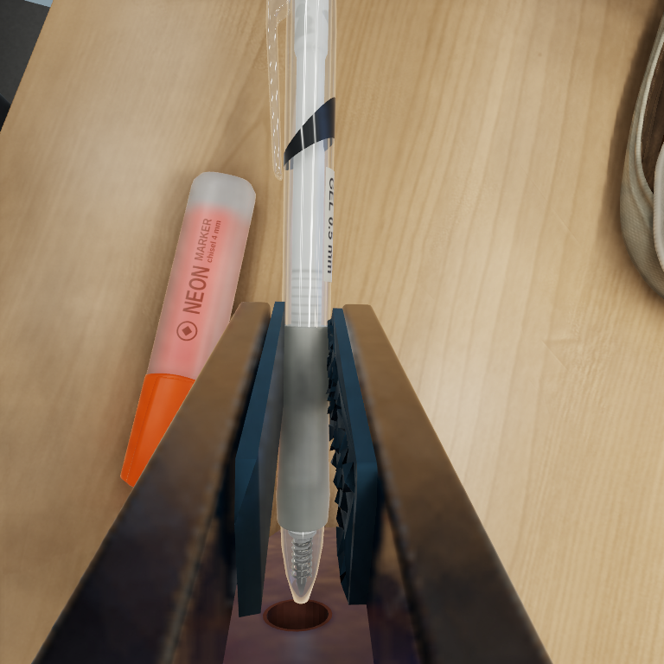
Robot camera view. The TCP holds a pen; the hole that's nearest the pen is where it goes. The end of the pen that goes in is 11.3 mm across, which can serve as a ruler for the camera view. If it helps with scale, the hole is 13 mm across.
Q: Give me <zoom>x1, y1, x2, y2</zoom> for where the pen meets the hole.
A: <zoom>180, 384, 460, 664</zoom>
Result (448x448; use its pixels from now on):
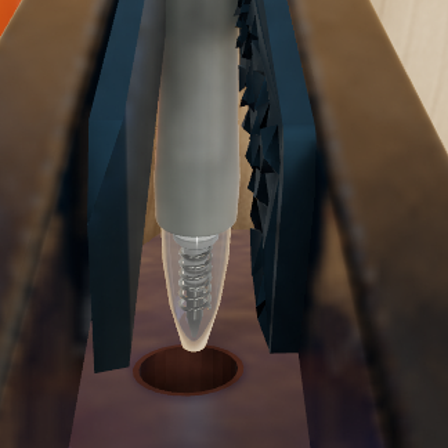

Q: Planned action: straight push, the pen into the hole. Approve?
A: Not yet. Swing the pen's tail end 12° farther from the camera, pivoting on its leading end. Move the pen 0.7 mm left and 2.1 mm closer to the camera. Then push it straight in.
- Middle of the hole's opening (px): (188, 368)
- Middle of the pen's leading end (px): (194, 343)
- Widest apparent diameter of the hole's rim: 99 px
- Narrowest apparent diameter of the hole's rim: 46 px
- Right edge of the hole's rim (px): (237, 366)
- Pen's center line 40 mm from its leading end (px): (198, 51)
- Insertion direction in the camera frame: [0.00, 0.99, -0.14]
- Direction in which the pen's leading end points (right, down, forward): [-0.02, 1.00, 0.07]
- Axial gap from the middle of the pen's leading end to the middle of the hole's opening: 2.1 mm
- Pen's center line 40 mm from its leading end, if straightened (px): (197, 42)
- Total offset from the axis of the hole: 2.2 mm
